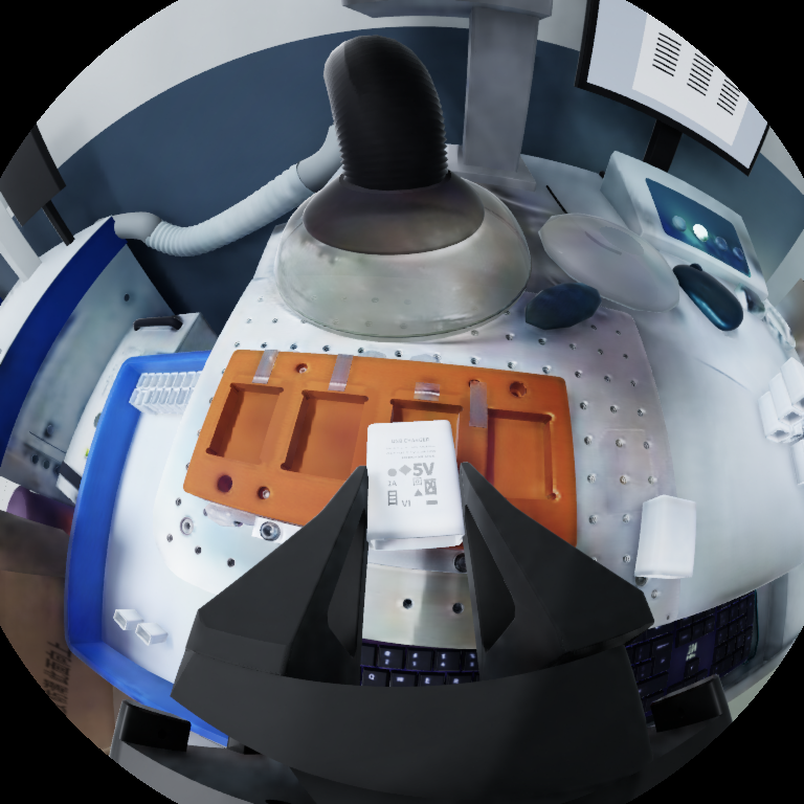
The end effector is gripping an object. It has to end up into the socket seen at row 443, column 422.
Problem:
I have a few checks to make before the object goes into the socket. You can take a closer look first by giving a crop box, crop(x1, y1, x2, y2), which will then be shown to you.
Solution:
crop(230, 310, 620, 700)
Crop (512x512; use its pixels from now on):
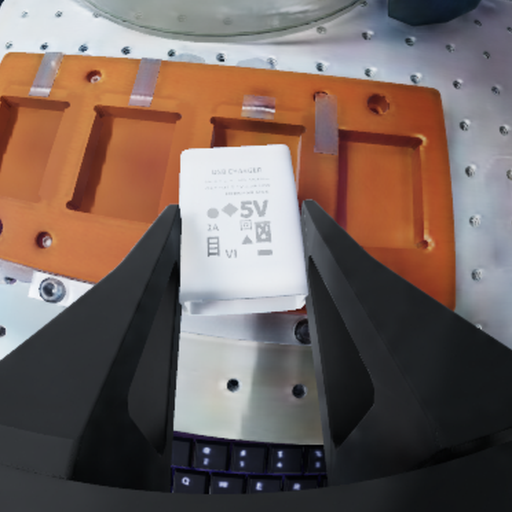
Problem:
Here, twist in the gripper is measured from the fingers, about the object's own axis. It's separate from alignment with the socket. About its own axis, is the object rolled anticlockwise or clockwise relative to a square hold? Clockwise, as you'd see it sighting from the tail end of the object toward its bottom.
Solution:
Anticlockwise
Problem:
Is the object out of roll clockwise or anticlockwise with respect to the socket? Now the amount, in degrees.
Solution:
10° anticlockwise
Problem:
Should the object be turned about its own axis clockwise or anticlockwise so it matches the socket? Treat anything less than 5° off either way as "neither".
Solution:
Clockwise
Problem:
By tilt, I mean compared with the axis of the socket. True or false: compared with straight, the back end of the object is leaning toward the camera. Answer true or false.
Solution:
false
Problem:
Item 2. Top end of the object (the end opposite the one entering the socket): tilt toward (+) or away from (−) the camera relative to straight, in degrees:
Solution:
-8°
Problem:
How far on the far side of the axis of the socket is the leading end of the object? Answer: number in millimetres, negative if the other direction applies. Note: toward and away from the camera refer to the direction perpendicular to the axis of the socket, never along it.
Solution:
-29.2
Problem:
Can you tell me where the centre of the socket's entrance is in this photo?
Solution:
x=252, y=175
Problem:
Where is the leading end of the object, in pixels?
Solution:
x=239, y=243
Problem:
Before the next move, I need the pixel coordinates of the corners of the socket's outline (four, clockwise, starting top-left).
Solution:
x=210, y=115, x=306, y=125, x=298, y=242, x=191, y=230
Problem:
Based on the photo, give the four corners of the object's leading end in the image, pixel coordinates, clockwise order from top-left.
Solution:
x=187, y=182, x=282, y=177, x=298, y=309, x=188, y=315
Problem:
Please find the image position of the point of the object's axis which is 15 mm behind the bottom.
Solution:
x=239, y=226
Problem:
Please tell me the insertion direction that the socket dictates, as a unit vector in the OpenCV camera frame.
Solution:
[0.03, 0.47, 0.88]
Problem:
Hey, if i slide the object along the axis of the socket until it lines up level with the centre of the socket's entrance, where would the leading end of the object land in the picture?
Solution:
x=239, y=251
